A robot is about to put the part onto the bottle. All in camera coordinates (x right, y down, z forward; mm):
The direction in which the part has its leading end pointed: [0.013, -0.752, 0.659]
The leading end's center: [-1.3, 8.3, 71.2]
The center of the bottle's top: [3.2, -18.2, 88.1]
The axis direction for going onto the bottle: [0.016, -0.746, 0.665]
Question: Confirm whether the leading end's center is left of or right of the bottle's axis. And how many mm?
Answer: 4.0 mm left
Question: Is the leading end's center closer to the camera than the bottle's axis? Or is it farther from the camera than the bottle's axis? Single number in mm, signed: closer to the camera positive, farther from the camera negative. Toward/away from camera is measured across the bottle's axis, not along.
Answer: -5.0
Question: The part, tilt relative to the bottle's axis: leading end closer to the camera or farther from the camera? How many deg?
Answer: 0.5 degrees closer
